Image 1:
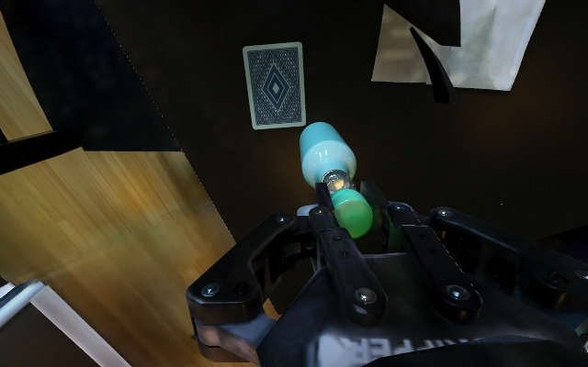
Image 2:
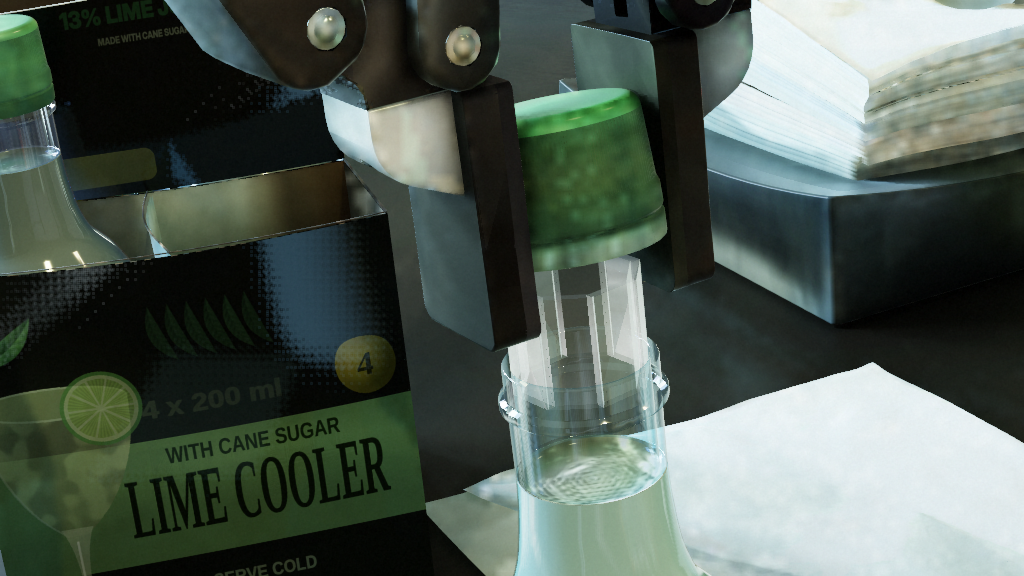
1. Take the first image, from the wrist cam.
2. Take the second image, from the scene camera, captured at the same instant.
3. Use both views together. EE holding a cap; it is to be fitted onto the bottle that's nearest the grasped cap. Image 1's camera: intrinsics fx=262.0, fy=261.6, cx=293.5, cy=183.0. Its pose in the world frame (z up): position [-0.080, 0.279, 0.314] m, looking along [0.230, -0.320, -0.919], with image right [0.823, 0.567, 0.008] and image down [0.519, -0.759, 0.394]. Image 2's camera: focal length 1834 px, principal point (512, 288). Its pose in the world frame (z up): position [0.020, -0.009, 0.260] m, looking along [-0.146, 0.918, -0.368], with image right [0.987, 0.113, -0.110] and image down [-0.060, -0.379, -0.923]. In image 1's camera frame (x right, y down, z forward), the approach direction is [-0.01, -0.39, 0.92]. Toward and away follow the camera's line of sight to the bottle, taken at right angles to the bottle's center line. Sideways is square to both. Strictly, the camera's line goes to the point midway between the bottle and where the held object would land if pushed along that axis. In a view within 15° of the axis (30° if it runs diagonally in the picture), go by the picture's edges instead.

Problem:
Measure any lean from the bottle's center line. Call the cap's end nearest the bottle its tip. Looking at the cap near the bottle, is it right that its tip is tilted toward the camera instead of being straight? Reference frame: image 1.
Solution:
No
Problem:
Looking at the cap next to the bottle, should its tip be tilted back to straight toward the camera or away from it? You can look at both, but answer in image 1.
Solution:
Its tip should be tilted back toward the camera.
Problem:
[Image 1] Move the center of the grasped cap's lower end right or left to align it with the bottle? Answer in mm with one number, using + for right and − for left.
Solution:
0
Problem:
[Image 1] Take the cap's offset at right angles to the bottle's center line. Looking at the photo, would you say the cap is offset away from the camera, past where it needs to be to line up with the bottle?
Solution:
Yes
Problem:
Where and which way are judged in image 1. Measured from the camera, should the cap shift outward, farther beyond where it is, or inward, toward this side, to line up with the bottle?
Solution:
Inward
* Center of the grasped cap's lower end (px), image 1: (345, 207)
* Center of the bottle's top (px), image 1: (342, 202)
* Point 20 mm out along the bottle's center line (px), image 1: (349, 218)
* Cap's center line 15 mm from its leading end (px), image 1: (350, 216)
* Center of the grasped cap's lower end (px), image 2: (578, 247)
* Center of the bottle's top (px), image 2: (570, 273)
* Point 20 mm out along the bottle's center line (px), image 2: (556, 139)
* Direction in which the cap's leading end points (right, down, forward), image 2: [0.19, 0.96, 0.22]
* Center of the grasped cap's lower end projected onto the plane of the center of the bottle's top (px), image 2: (581, 274)
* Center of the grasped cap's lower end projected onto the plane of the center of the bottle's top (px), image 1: (344, 204)
